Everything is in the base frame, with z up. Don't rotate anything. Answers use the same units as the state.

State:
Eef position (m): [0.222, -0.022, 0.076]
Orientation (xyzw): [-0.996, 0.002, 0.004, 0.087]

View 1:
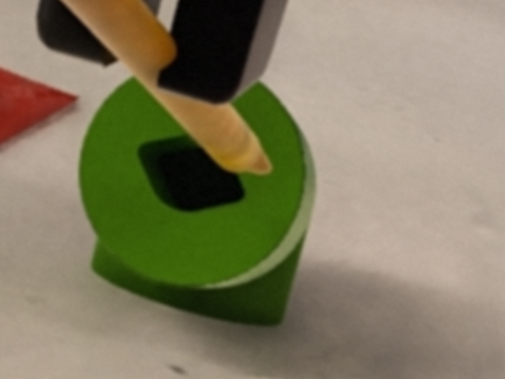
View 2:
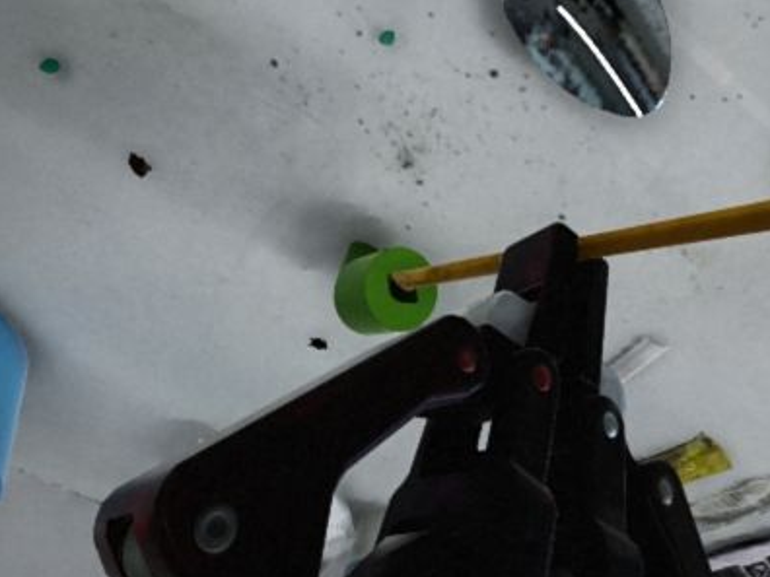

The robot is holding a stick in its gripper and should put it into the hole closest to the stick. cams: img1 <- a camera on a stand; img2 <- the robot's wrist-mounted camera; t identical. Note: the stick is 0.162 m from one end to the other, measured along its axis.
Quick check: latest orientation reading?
[-0.996, 0.002, 0.004, 0.087]
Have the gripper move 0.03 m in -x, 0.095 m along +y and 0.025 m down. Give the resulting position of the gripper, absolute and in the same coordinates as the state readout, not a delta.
[0.192, 0.073, 0.051]
